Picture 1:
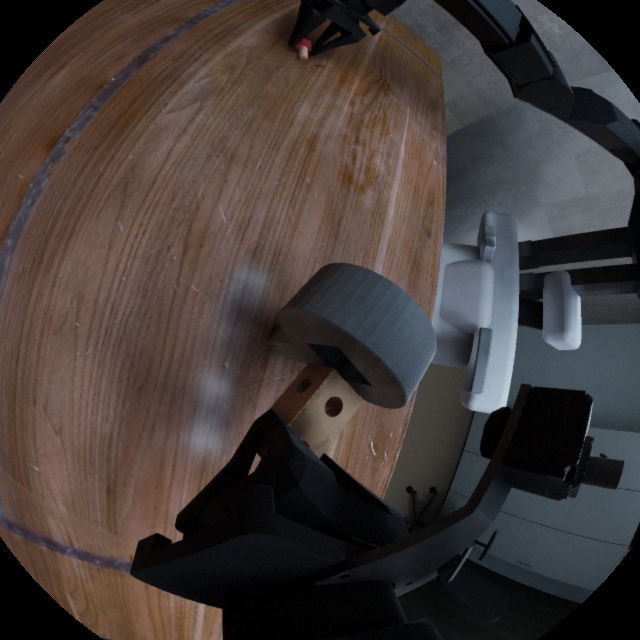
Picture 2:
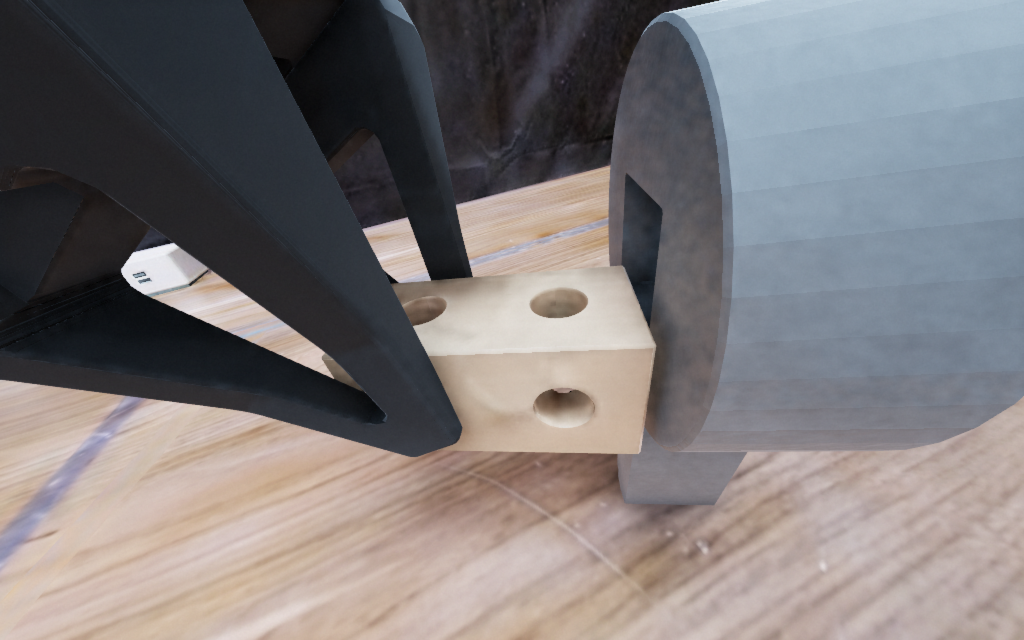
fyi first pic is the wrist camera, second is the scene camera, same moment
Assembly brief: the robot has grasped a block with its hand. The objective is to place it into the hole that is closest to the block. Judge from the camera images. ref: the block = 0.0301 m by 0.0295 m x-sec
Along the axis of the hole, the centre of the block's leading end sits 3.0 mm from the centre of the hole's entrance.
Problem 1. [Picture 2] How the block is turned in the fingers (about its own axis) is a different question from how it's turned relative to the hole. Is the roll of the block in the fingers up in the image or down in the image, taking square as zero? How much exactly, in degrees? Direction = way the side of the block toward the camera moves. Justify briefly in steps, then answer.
Across its leading end, its midline runs from (627, 400) to (637, 296)
Square in the fingers, that would run from (628, 401) to (637, 295)
So it's rolled about 1° down in the image
Final answer: Down, 1 degree

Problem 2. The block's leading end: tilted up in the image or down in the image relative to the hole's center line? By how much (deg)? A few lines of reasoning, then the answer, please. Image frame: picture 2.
Leading end at (632, 355)
30 mm back along its center line: (499, 359)
If it were straight, that would be at (499, 361)
The difference has a component of 2.5 px up in the image
At about 4.21 px/mm, that's 2.5 / 4.21 = 0.6 mm
Its tail end leans asin(0.6 / 30) = 1° that way, so its leading end points down in the image
Final answer: Down, 1 degree

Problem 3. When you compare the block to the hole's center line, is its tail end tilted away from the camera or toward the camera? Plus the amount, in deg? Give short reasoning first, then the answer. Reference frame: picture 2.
If it were straight, the block would be seen about 79° from end-on
It's seen about 79° from end-on
Its tail end leans 79 - 79 = 0°
Final answer: 0 degrees

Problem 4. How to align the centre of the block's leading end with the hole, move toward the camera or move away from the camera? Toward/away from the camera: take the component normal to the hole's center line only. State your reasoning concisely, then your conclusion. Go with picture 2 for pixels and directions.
Picture 2: leading end at (632, 355), hole at (635, 258)
Picture 1: leading end at (335, 380), hole at (338, 364)
Let g be the gap along the axis, d the offset away from picture 2's camera, and s the offset downward in picture 2
s ≈ 21.7 mm
In picture 2 it looks 1.4 mm out along the axis: 0.98 g + 0.21 d - 0.03 s = 1.4
In picture 1 it looks 5.0 mm across the axis (right is positive): -1.0 d + 0.04 s = 5.0
Solving: g = 3.0 mm, d = -4.1 mm
Final answer: Away
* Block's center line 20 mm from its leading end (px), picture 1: (315, 406)
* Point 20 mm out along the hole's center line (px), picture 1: (314, 393)
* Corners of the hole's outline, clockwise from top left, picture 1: (305, 342), (337, 346), (373, 386), (338, 377)
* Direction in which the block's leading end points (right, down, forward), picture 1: [0.61, -0.70, 0.38]
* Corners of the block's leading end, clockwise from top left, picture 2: (624, 264), (657, 345), (640, 455), (618, 360)
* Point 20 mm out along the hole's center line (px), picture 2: (548, 267)
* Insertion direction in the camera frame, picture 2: [0.98, -0.07, -0.16]
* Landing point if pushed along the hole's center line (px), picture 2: (646, 354)
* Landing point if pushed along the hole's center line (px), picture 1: (338, 377)
